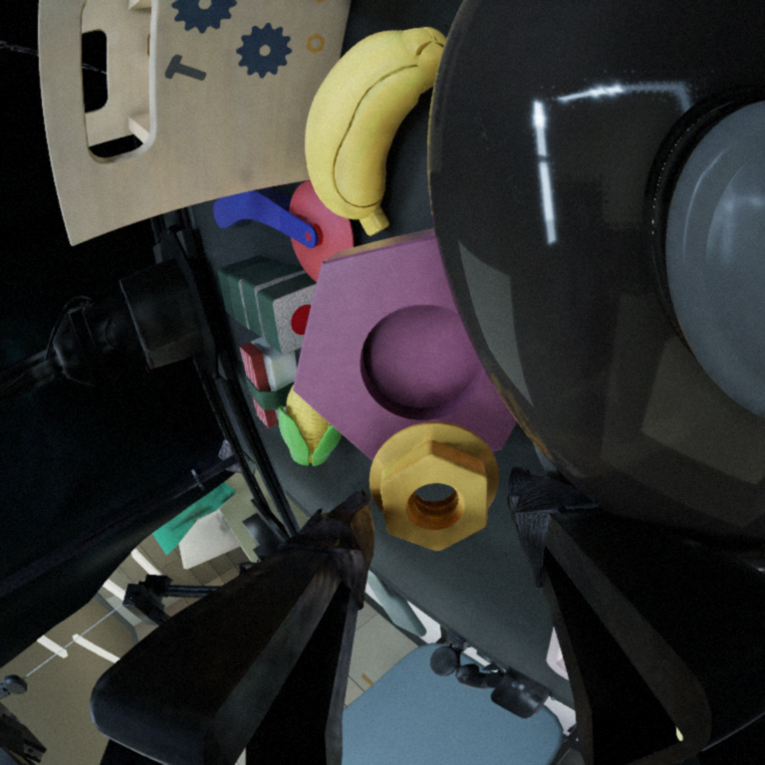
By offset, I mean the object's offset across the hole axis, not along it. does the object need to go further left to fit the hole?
yes
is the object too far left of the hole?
no
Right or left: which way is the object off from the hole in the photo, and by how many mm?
Right, 0.6 mm
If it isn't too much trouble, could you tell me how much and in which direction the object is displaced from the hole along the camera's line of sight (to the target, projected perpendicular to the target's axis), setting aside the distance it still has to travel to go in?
23.3 mm away from the camera
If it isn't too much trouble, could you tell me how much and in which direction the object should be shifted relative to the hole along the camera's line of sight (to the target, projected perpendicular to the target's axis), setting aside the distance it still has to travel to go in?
23.3 mm toward the camera
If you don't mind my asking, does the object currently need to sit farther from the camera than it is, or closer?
closer
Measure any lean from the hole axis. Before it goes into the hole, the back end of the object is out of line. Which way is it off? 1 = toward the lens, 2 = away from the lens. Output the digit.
1
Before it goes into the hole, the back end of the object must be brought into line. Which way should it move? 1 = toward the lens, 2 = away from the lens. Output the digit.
2
